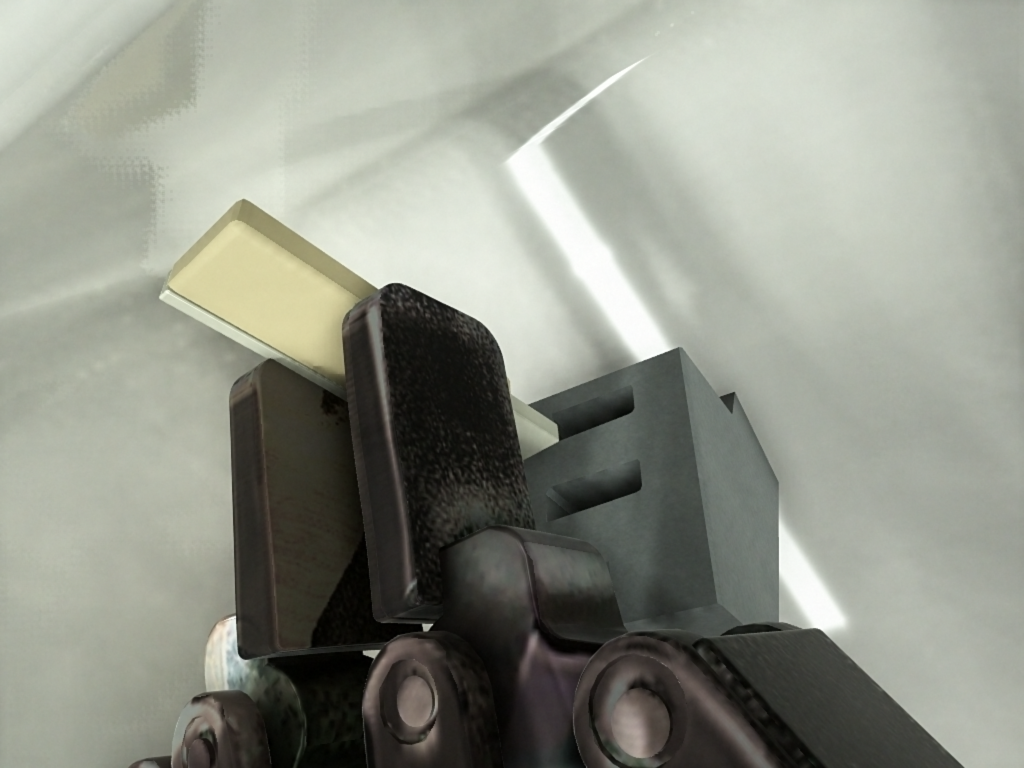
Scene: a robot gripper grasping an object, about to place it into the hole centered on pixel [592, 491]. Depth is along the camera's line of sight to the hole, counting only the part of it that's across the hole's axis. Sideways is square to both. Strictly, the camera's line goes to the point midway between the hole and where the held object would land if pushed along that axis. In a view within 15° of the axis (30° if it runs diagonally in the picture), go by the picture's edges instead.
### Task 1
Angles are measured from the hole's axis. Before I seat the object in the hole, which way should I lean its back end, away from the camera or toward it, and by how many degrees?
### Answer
Toward the camera, by 4 degrees.

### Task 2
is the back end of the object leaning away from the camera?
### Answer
yes

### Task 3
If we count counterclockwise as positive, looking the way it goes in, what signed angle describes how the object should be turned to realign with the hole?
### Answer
-3°

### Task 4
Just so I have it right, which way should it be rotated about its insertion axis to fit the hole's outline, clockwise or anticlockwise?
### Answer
Clockwise

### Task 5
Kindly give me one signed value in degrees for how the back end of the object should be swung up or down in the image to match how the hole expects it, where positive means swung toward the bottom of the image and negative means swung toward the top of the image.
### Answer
-7°

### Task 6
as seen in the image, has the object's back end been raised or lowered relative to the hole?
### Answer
it's been lowered.

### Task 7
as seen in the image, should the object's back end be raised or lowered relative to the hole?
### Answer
it should be raised.

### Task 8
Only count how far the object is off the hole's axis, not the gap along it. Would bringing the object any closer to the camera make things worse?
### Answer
No

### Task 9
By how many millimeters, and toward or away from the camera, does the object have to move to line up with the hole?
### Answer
8.2 mm toward the camera.

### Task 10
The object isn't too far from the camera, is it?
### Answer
Yes, it is.
